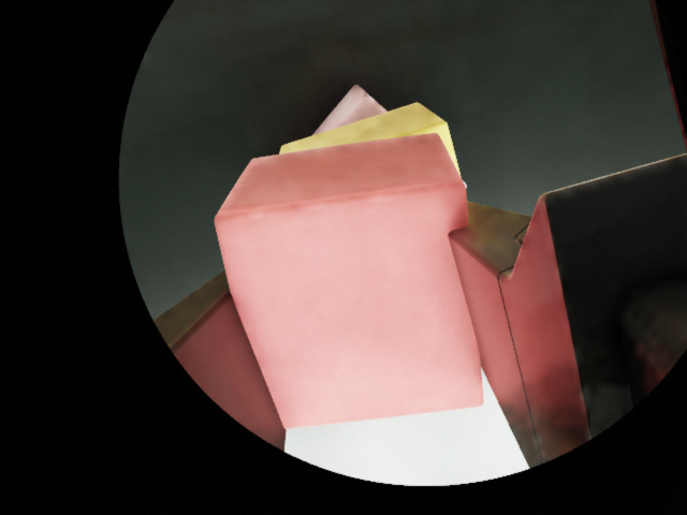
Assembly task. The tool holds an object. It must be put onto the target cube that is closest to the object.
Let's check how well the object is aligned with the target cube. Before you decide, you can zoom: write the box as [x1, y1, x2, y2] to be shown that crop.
[110, 10, 520, 420]
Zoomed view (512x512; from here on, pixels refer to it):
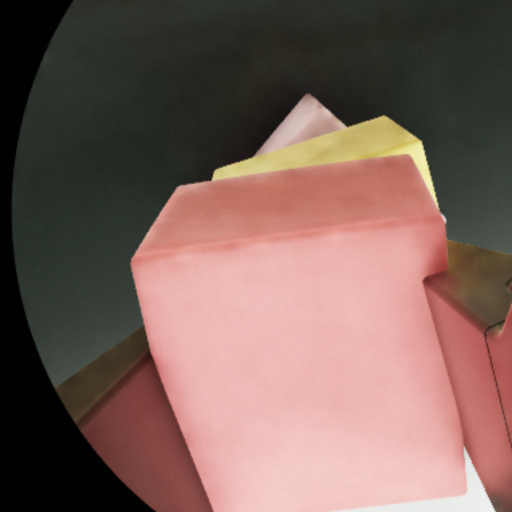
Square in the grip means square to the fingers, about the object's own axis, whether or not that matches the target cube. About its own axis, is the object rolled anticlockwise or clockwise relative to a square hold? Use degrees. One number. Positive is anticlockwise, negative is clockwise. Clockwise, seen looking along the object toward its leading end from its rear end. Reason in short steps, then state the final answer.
Across its leading end, its midline runs from (196, 296) to (422, 267)
Square in the fingers, that would run from (201, 312) to (419, 250)
So it's rolled about 9° clockwise
Answer: -9
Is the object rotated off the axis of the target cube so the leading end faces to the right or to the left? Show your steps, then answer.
Leading end at (308, 282)
30 mm back along its center line: (306, 367)
If it were straight, that would be at (324, 353)
The difference has a component of 21.4 px to the left
At about 8.21 px/mm, that's 21.4 / 8.21 = 2.6 mm
Its rear end leans asin(2.6 / 30) = 5° that way, so its leading end points to the right
Answer: right
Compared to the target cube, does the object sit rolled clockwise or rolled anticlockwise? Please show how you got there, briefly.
Across its leading end, its midline runs from (196, 296) to (422, 267)
Matched to the target cube, that would run from (200, 312) to (419, 250)
So it's rolled about 9° clockwise
Answer: clockwise
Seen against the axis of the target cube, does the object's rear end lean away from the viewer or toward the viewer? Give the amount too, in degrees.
away, 2°
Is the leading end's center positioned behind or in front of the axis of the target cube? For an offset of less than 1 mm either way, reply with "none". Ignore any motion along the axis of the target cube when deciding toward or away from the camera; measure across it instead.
in front
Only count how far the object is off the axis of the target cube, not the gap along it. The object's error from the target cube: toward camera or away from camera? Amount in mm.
Toward camera, 1.8 mm.
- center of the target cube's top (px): (343, 275)
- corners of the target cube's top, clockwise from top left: (203, 206), (422, 136), (474, 340), (271, 401)
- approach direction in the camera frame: [-0.05, -0.32, 0.95]
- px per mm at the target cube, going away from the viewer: 6.0
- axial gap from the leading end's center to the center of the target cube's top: 3.9 mm
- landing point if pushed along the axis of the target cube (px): (306, 275)
